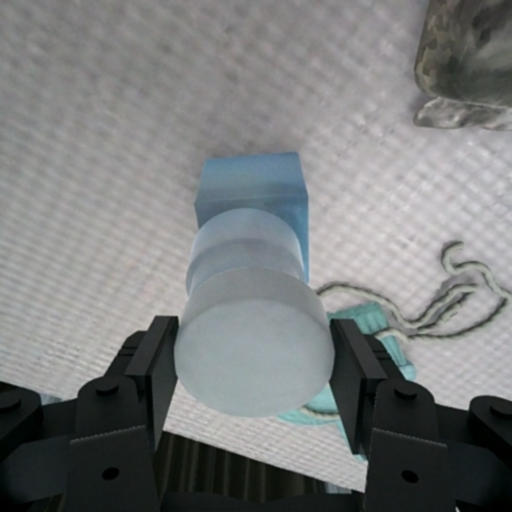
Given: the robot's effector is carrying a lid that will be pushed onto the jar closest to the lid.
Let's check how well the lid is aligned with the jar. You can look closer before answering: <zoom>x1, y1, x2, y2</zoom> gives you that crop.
<zoom>90, 200, 360, 470</zoom>
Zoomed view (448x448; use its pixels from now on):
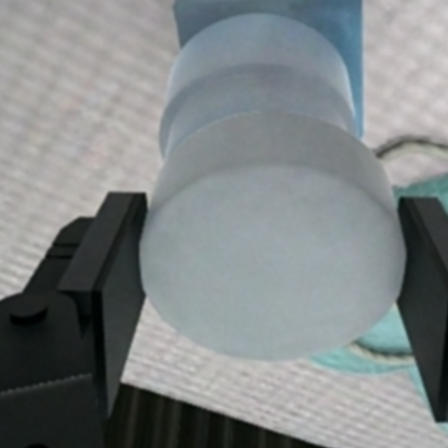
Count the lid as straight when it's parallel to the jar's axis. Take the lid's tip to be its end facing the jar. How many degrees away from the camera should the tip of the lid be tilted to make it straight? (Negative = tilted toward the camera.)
-5°
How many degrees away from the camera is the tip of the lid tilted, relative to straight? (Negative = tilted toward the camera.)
5°
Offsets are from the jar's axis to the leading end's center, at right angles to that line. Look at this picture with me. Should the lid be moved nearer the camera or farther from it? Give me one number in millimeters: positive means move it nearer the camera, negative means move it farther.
-8.1 mm
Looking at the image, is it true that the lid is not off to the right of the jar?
No
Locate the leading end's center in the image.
(272, 210)
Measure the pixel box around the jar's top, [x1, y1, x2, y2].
[162, 114, 353, 254]
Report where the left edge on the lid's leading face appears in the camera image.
(152, 209)
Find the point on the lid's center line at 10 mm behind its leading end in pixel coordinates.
(272, 243)
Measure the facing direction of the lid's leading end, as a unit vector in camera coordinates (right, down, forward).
[0.00, -0.50, 0.86]
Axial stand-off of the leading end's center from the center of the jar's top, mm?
14.8 mm
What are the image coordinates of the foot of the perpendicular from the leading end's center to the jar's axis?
(257, 237)
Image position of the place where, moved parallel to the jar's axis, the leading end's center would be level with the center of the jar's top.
(272, 163)
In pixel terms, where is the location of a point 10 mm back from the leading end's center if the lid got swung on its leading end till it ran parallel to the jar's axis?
(273, 247)
